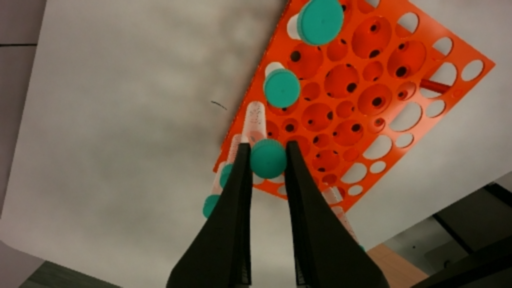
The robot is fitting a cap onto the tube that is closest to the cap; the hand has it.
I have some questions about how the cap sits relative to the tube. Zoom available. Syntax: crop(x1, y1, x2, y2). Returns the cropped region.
crop(210, 100, 310, 200)
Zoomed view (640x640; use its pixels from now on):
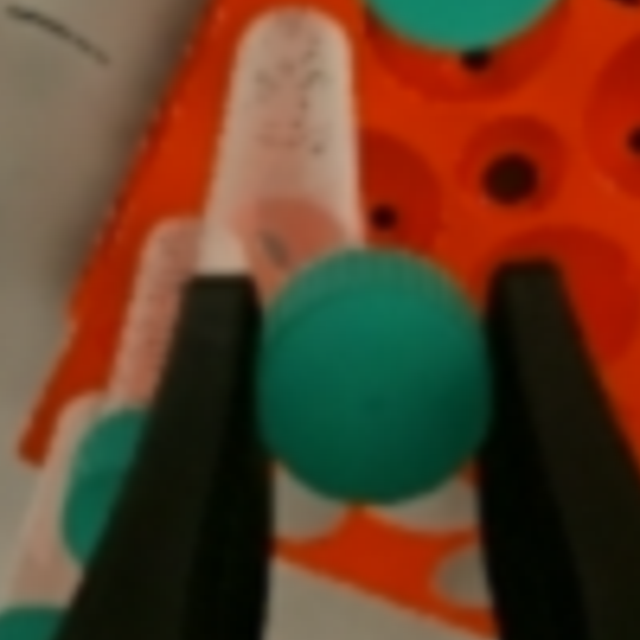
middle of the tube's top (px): (280, 265)
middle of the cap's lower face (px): (370, 356)
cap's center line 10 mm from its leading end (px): (372, 400)
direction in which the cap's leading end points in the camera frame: [0.05, -0.31, 0.95]
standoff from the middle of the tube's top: 14.3 mm
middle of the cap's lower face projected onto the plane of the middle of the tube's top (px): (365, 281)
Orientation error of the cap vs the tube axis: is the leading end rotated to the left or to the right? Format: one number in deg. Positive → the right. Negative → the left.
+1
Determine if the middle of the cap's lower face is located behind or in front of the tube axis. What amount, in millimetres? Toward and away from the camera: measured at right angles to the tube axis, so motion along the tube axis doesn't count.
1.9 mm behind
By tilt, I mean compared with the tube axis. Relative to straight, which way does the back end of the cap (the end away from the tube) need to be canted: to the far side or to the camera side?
Far side
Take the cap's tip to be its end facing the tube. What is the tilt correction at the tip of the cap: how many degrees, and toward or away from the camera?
11° toward the camera
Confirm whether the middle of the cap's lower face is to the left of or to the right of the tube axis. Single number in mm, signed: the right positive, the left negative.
+8.7
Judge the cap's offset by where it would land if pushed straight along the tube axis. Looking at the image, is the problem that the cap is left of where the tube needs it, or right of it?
It's right of it.
